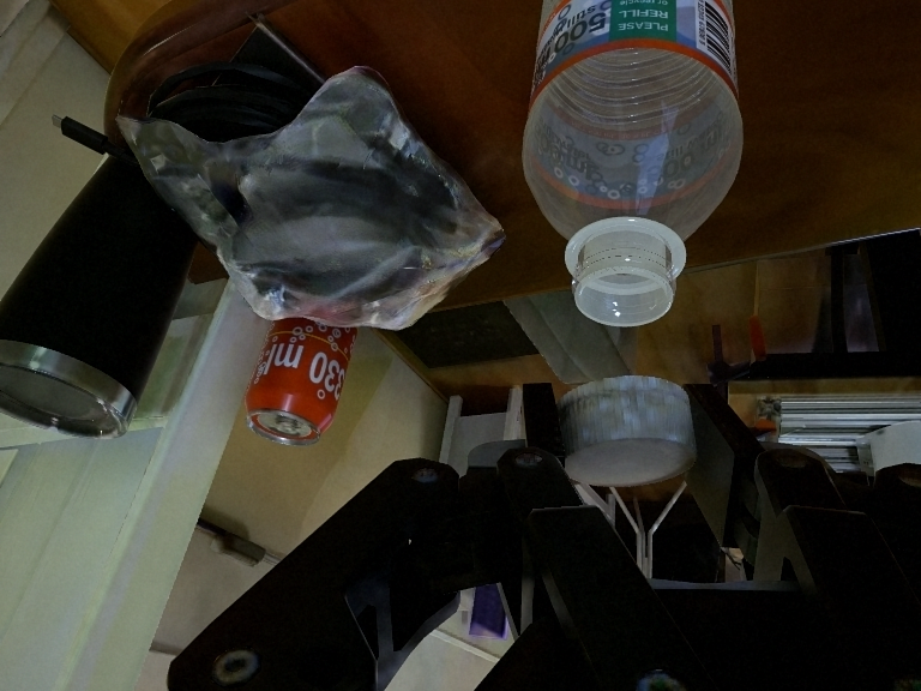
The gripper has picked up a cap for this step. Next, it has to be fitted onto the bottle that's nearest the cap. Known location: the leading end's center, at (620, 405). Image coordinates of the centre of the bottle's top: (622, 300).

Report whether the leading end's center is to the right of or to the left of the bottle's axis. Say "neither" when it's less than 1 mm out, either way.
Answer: neither
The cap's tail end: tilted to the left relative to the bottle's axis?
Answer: no
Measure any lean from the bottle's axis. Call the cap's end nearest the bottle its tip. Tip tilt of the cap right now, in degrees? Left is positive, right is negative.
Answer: +9°
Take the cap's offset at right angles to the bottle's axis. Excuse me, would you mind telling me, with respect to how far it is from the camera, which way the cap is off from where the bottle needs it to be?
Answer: Too near the camera
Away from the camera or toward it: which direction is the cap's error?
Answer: Toward the camera.
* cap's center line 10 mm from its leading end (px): (625, 445)
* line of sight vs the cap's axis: 64°
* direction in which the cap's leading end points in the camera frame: [0.00, -0.85, 0.52]
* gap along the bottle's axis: 33.0 mm
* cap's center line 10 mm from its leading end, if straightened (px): (618, 445)
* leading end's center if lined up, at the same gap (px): (618, 413)
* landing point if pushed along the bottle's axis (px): (624, 291)
